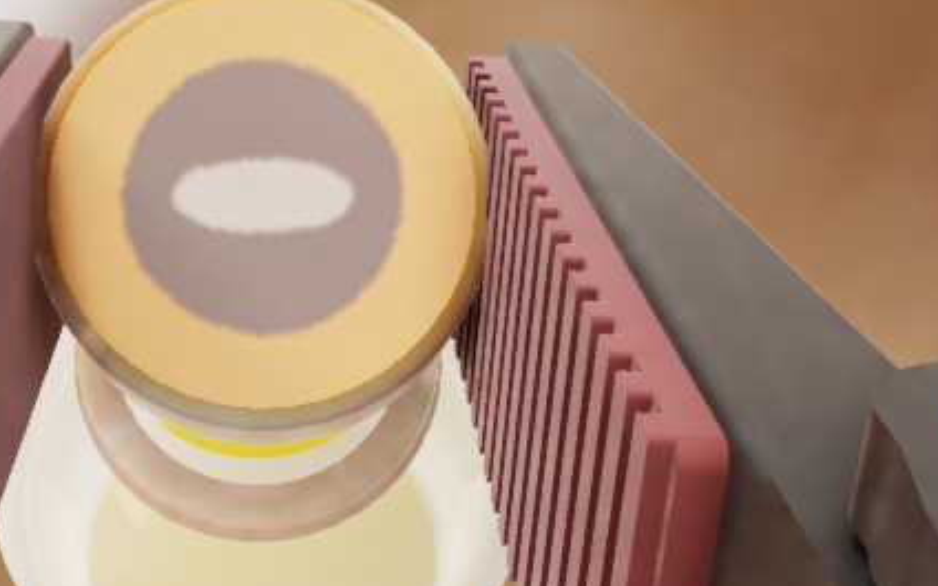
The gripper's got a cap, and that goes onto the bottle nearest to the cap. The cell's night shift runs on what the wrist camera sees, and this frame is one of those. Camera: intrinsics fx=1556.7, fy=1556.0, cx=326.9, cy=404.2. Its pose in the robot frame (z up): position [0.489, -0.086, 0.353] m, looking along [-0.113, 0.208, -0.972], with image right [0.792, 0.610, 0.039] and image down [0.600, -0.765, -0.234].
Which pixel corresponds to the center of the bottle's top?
(258, 344)
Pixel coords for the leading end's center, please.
(263, 234)
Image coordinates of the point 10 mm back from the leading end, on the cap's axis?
(263, 206)
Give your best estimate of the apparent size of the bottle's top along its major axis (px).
362
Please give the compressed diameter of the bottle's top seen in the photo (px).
345
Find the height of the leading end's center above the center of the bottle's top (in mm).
24.4
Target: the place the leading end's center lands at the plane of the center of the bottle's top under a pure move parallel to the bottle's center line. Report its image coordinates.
(263, 324)
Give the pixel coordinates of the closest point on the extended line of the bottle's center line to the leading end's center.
(257, 257)
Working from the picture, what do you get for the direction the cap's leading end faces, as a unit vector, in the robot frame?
[-0.09, 0.12, -0.99]
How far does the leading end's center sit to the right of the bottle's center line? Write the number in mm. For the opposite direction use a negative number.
0.5
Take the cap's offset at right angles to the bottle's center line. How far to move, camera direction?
1.9 mm toward the camera.
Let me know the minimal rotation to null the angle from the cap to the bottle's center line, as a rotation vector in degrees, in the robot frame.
[-7, -5, 0]
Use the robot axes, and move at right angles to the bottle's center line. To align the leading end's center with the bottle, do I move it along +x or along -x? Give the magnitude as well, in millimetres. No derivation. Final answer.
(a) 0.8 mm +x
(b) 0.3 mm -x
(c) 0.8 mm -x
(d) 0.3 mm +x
a
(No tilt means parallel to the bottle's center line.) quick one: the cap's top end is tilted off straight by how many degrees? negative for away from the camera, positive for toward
+9°
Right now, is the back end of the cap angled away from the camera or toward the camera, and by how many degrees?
Toward the camera, 9 degrees
